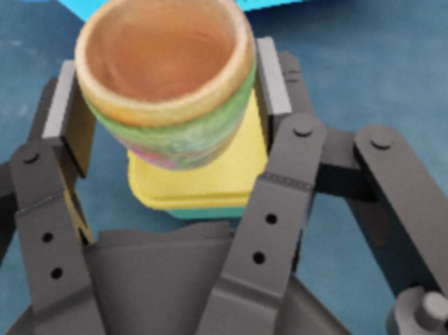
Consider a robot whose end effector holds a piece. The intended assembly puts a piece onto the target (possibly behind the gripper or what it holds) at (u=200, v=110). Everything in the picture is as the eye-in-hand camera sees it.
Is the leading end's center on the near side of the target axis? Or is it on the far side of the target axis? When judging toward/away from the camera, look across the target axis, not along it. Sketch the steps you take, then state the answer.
Leading end at (183, 123), target at (200, 110)
Gap along the axis ≈ 29.8 mm
Pushed straight on, it lands at (192, 148)
Its miss has a component of 34.0 px to the near side
Scale that way ≈ 1.89 px/mm
Offset = 34.0 / 1.89 = 18.0 mm
Answer: Near side
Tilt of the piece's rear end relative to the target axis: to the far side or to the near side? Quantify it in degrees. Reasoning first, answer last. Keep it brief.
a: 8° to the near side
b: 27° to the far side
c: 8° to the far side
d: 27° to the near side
If it were straight, the piece would be seen about 25° from end-on
It's seen about 33° from end-on
Its rear end leans 33 - 25 = 8° to the far side, so its leading end points to the near side
Answer: c
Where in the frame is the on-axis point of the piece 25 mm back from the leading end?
(173, 88)
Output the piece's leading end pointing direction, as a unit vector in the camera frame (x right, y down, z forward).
[0.14, 0.58, 0.80]
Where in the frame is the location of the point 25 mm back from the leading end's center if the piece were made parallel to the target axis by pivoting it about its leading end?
(173, 96)
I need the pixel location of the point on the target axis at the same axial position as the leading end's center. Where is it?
(193, 81)
